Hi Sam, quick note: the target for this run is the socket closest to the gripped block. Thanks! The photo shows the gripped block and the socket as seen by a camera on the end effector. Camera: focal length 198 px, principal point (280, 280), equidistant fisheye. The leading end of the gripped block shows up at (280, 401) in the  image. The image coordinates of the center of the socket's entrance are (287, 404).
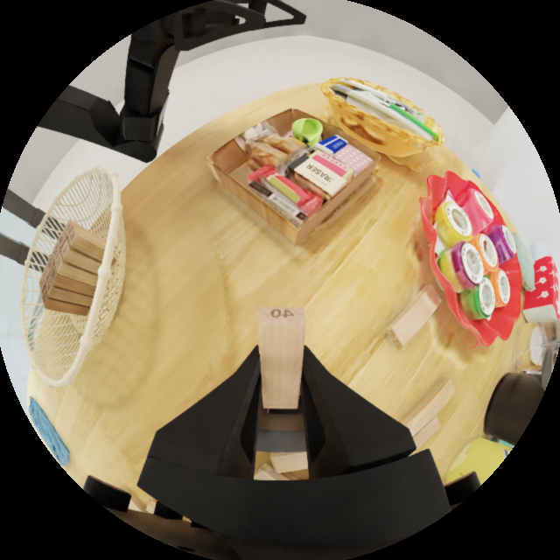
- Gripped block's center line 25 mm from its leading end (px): (280, 375)
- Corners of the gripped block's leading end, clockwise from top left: (264, 393), (296, 393), (297, 409), (263, 408)
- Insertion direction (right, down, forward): [0.00, 0.98, 0.18]
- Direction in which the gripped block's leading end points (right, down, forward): [-0.01, 0.95, 0.31]
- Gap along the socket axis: 3.8 mm
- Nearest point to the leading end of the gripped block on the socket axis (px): (288, 400)
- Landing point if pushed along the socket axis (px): (280, 405)
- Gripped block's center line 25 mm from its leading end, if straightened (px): (280, 372)
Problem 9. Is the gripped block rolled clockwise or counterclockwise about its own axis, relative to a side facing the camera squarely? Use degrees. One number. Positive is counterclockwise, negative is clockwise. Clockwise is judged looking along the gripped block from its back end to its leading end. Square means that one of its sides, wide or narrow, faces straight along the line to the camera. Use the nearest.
-0.3
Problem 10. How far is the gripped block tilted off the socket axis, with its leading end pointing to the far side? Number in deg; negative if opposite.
7.9
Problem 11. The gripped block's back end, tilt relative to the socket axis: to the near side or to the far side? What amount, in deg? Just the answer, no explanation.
7.9 degrees to the near side
